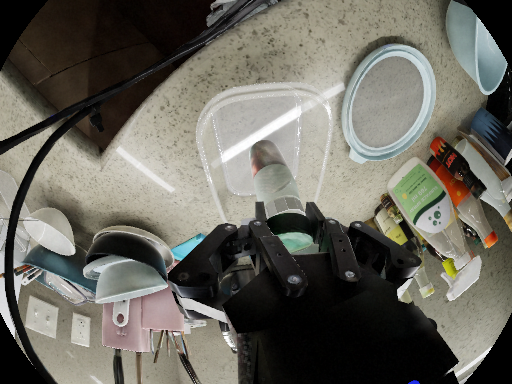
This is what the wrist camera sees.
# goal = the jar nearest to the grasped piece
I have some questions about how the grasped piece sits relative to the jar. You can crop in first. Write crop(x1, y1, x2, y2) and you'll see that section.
crop(230, 180, 330, 280)
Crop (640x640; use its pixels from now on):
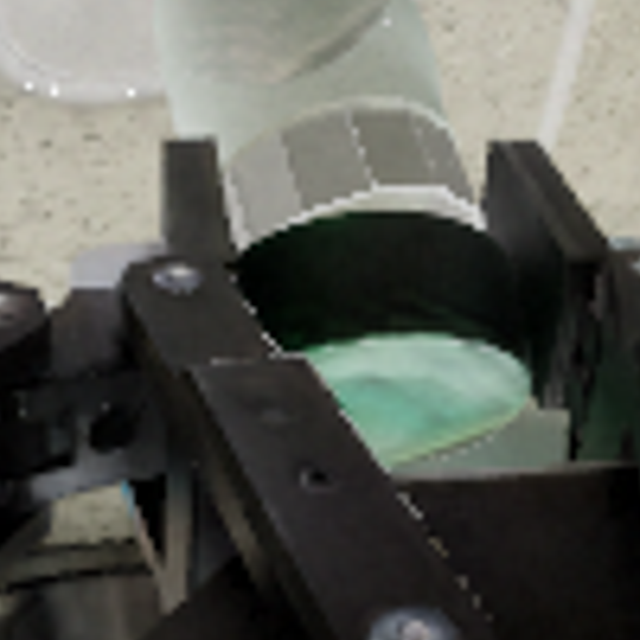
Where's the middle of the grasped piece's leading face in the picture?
(361, 295)
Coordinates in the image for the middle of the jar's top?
(362, 268)
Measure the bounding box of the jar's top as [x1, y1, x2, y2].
[236, 185, 485, 338]
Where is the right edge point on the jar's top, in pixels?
(486, 226)
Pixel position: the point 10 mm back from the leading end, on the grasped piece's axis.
(368, 362)
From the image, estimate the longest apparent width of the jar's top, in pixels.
260
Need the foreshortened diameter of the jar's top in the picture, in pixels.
136
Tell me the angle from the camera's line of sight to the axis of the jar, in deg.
58
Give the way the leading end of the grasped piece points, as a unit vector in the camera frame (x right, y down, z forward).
[-0.01, -0.76, 0.65]
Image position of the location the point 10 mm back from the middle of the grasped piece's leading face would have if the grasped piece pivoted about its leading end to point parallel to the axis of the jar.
(381, 359)
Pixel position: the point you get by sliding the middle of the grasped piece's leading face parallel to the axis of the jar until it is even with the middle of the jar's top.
(349, 259)
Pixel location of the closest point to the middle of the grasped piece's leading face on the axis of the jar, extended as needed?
(374, 304)
